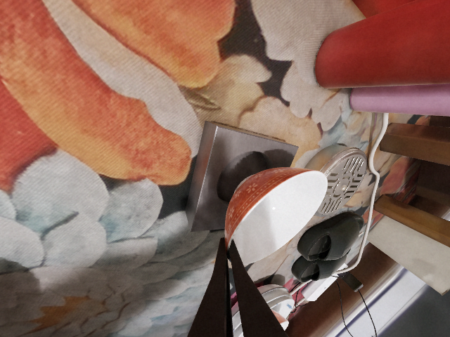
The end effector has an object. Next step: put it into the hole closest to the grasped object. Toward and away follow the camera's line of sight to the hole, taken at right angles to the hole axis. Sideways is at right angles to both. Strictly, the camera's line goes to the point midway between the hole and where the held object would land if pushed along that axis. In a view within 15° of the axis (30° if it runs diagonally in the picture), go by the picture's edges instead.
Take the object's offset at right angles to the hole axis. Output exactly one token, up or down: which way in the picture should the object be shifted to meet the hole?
up
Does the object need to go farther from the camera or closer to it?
Closer to the camera, by 8 mm.
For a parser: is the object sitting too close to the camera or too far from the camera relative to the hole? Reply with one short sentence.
It is too far from the camera.
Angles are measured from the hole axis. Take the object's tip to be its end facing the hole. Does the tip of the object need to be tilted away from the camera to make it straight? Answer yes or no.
yes
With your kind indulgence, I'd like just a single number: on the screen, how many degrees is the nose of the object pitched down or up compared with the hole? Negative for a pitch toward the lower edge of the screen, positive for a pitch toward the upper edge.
+2°
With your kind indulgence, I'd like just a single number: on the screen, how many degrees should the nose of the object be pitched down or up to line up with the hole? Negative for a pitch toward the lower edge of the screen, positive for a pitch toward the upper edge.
-2°
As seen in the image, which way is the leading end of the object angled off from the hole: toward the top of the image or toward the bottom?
top
